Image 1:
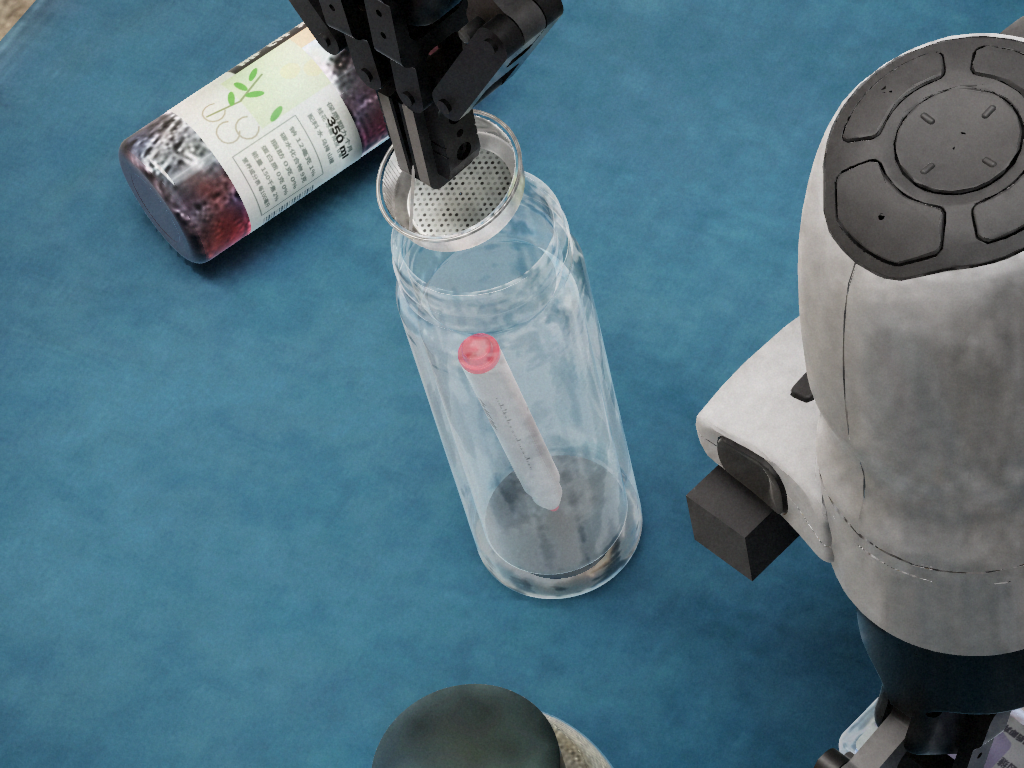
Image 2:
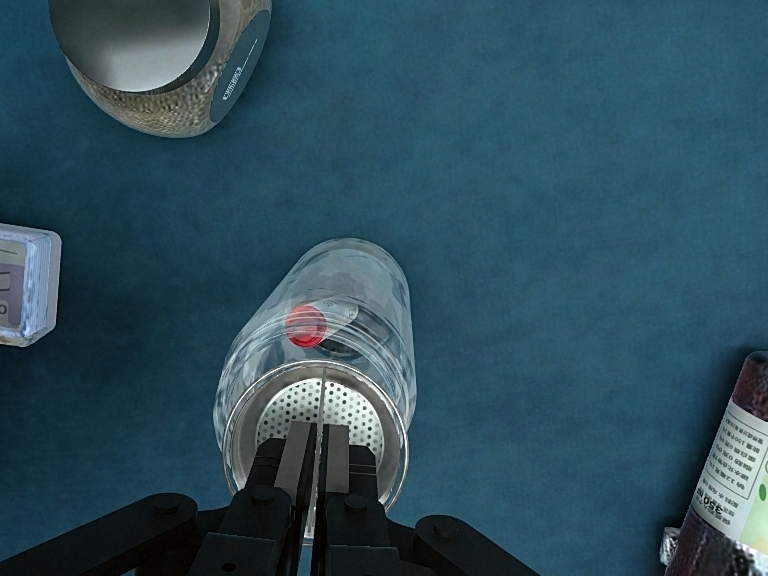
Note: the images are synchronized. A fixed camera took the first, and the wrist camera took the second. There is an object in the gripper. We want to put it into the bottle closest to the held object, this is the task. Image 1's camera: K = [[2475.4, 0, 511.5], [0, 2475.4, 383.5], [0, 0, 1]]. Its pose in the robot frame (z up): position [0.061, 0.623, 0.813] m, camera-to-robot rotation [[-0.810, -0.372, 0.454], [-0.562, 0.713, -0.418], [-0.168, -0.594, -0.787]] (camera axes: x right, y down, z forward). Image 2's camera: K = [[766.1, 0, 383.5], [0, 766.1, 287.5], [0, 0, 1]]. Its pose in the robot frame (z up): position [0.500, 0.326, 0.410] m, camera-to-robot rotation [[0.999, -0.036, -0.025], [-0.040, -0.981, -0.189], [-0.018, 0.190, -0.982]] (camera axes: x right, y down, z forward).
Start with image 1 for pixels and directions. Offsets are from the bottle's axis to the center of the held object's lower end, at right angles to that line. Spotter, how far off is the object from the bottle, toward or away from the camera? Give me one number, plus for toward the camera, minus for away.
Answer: -5 mm
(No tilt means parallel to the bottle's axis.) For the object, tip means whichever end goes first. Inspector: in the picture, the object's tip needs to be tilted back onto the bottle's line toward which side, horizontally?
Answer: Left
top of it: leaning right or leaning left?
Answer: left
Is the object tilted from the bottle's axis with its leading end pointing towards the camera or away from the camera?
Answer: away
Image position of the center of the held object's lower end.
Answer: [461, 194]
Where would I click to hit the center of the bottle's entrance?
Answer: [476, 229]
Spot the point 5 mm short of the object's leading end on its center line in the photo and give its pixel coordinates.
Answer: [456, 187]
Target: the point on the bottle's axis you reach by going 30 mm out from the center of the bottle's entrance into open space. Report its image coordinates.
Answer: [459, 170]
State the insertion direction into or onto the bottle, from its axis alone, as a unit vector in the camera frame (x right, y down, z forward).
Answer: [0.17, 0.59, 0.79]
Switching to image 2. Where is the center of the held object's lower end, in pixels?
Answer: [319, 443]
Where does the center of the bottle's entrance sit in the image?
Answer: [309, 421]
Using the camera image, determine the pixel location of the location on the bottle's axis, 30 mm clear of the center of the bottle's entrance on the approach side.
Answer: [296, 461]
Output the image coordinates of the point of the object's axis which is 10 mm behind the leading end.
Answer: [316, 450]
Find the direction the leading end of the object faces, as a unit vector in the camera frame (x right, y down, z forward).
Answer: [0.01, 0.03, 1.00]
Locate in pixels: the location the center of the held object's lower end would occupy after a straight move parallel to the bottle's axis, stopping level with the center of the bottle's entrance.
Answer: [324, 426]
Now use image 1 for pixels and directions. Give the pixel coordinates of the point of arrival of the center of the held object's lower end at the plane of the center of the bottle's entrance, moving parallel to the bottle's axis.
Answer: [468, 220]
